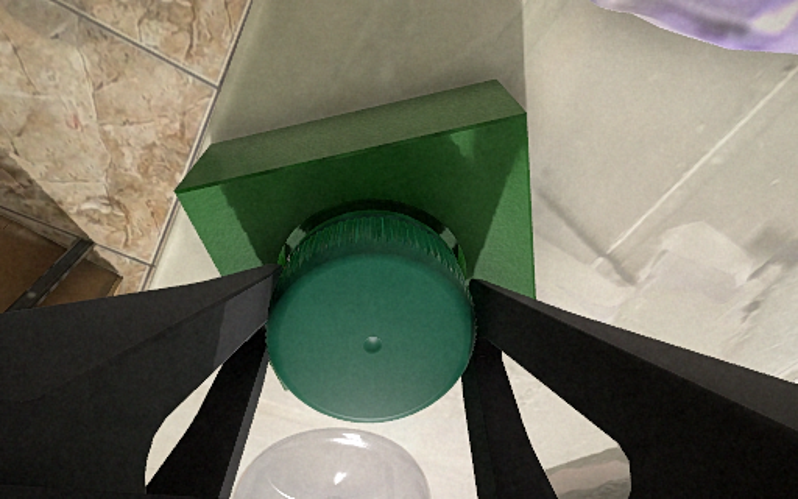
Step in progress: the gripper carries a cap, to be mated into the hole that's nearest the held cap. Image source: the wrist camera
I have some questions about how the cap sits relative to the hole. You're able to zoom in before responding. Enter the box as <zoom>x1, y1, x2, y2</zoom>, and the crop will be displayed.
<zoom>170, 120, 540, 490</zoom>
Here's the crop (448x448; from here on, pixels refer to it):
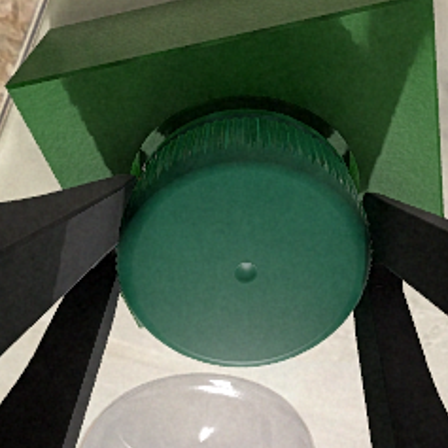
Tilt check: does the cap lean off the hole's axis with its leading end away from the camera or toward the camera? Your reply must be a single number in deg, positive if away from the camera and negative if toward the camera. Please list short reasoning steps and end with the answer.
Leading end at (245, 217)
10 mm back along its center line: (247, 243)
If it were straight, that would be at (246, 254)
The difference has a component of 9.6 px toward the camera
At about 4.17 px/mm, that's 9.6 / 4.17 = 2.3 mm
Its tail end leans asin(2.3 / 10) = 13° that way, so its leading end points away from the camera
Final answer: 13
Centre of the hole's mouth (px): (245, 196)
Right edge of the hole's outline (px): (358, 195)
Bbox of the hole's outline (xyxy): [130, 95, 358, 276]
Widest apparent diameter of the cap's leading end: 225 px
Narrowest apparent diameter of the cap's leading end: 200 px
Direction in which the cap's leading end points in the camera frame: [-0.07, -0.36, 0.93]
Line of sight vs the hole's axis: 38°
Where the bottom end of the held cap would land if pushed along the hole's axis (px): (245, 199)
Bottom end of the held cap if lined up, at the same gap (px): (245, 214)
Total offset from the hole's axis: 0.7 mm
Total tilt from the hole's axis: 13°
